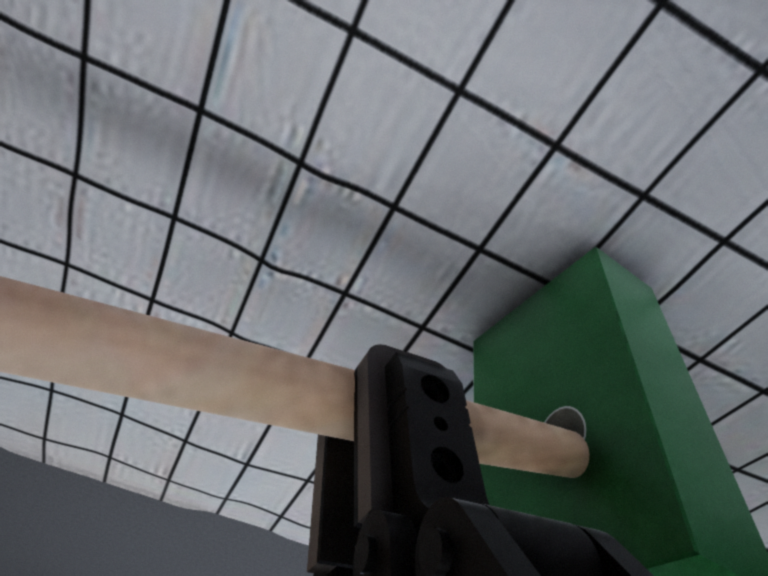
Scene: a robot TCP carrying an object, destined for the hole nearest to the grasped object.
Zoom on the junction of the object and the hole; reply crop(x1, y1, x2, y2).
crop(450, 320, 680, 550)
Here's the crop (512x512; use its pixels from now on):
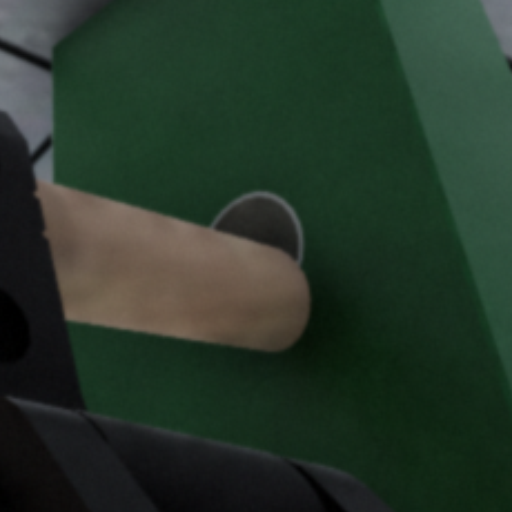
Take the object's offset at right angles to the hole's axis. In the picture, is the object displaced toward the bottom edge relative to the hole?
Yes
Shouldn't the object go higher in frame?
Yes
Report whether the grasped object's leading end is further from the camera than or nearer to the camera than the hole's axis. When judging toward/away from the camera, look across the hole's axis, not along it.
Nearer
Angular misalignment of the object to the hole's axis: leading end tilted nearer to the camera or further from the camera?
Further
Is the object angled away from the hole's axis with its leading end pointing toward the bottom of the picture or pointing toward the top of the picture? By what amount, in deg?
12.2 deg up
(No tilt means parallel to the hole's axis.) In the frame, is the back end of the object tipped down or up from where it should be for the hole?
down
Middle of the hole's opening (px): (247, 255)
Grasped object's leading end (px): (276, 299)
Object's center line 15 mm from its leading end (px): (183, 278)
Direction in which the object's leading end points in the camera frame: [0.88, 0.30, 0.37]
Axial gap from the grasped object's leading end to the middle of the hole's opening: 3 mm
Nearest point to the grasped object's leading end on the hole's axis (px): (232, 247)
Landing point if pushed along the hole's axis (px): (292, 308)
